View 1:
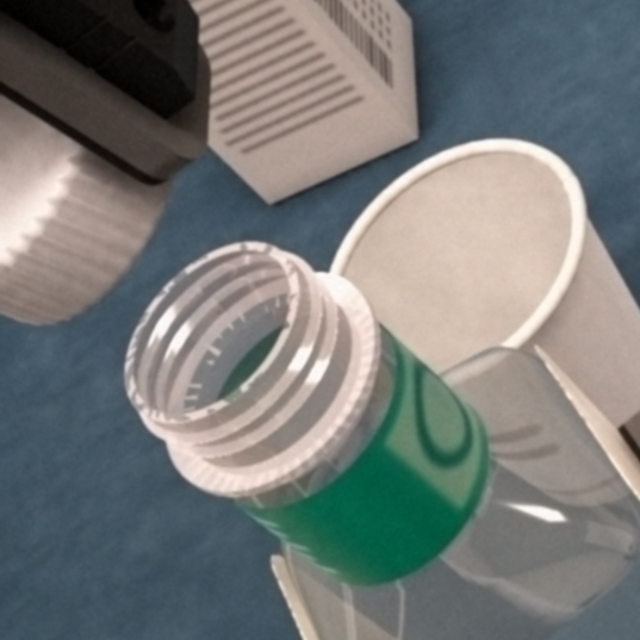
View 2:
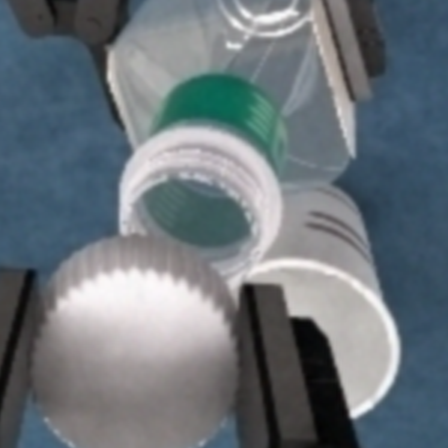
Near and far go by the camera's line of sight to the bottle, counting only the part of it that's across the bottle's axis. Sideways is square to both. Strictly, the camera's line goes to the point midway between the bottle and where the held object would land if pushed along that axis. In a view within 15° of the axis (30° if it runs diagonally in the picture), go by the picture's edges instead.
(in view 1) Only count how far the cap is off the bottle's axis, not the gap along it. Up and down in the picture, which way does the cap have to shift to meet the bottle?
Down
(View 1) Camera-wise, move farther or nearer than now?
Farther
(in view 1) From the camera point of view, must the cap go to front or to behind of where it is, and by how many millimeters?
To behind, 2 mm
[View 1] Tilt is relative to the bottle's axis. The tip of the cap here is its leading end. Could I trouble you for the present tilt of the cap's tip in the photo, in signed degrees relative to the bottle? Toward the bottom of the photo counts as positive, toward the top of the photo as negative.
-14°
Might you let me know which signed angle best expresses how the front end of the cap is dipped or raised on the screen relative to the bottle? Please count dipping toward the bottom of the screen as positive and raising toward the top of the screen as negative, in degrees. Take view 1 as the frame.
-14°
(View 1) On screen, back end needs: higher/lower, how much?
Higher, 14°
